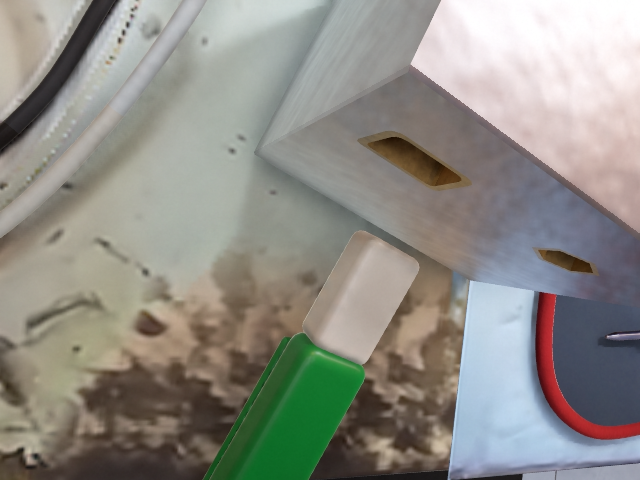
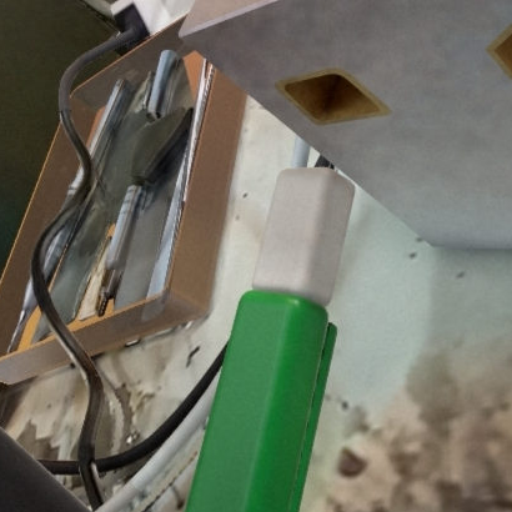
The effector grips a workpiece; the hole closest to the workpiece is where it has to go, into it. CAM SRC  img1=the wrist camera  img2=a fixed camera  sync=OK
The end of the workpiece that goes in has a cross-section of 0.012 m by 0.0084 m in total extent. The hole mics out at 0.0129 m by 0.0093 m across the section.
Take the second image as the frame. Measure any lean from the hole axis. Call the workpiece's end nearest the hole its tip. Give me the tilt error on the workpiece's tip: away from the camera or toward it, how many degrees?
Toward the camera, 6°
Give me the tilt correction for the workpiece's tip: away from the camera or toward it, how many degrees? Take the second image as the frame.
Away from the camera, 6°
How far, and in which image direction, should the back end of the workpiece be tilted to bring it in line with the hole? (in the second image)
9° to the left
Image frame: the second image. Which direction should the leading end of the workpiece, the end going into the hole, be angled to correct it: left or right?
right
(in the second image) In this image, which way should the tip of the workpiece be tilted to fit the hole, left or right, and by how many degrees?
Right, 9 degrees
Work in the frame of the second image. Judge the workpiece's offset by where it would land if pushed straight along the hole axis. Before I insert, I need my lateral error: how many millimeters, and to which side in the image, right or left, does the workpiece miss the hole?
2.6 mm, right
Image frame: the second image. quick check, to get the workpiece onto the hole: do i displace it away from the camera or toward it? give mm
away from the camera, 1.3 mm
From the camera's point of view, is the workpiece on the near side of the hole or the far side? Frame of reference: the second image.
The near side.
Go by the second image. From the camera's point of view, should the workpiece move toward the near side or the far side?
Toward the far side.
